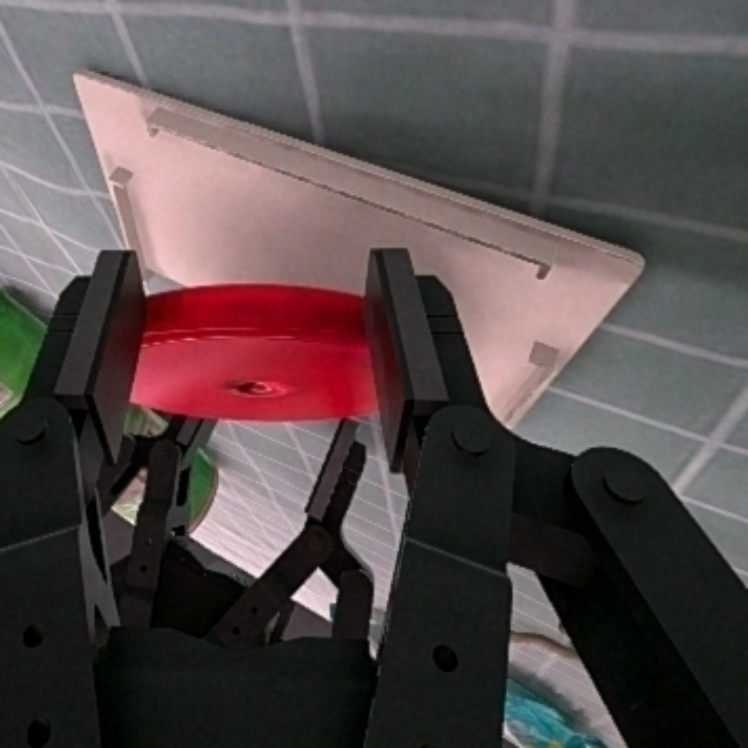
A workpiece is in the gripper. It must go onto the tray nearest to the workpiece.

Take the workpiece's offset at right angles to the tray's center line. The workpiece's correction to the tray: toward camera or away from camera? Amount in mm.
Toward camera, 7.8 mm.

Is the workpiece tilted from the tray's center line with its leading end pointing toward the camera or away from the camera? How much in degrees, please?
toward, 1°

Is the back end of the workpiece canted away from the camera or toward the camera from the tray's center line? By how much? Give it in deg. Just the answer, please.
away, 1°

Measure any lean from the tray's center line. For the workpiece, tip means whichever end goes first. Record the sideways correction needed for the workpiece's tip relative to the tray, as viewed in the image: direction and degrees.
Right, 27°

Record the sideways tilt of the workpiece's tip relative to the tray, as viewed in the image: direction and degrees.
Left, 27°

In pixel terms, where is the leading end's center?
(258, 345)

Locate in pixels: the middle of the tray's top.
(302, 264)

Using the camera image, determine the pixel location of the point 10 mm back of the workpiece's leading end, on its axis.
(258, 380)

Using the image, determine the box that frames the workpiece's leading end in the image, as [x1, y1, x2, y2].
[88, 279, 434, 387]

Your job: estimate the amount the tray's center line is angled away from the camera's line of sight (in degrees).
61°

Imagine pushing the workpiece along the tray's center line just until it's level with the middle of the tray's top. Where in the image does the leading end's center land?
(296, 275)

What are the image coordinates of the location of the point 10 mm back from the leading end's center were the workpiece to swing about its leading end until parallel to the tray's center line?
(242, 375)

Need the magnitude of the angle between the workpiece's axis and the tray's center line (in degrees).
27°
